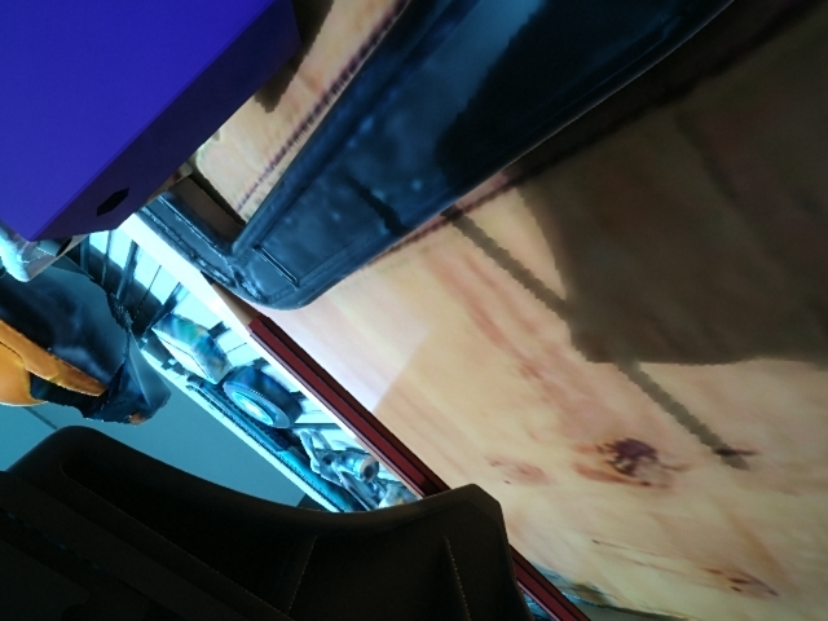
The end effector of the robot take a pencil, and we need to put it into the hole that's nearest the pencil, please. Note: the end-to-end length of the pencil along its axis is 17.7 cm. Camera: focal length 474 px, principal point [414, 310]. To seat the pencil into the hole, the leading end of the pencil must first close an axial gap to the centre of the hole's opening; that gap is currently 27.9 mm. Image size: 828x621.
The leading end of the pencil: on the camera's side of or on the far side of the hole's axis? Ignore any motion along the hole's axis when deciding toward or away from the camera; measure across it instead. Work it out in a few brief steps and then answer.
Leading end at [200, 271], hole at [112, 202]
Gap along the axis ≈ 27.9 mm
Pushed straight in, it lands at [116, 194]
Its miss has a component of 3.6 px towards the camera
Scale that way ≈ 1.14 px/mm
Offset = 3.6 / 1.14 = 3.2 mm
Final answer: camera's side
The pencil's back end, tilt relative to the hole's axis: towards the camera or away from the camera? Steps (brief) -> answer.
If it were straight, the pencil would be seen about 86° from end-on
It's seen about 74° from end-on
Its back end leans 86 - 74 = 12° towards the camera, so its leading end points away from the camera
Final answer: towards
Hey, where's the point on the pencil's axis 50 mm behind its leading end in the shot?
[331, 394]
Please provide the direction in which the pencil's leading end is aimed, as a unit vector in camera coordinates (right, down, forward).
[-0.71, -0.70, -0.08]
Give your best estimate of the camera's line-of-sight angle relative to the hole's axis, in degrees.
75 degrees
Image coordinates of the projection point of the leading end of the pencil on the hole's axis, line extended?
[195, 276]
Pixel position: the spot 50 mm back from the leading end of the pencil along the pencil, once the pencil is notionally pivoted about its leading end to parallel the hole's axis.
[329, 388]
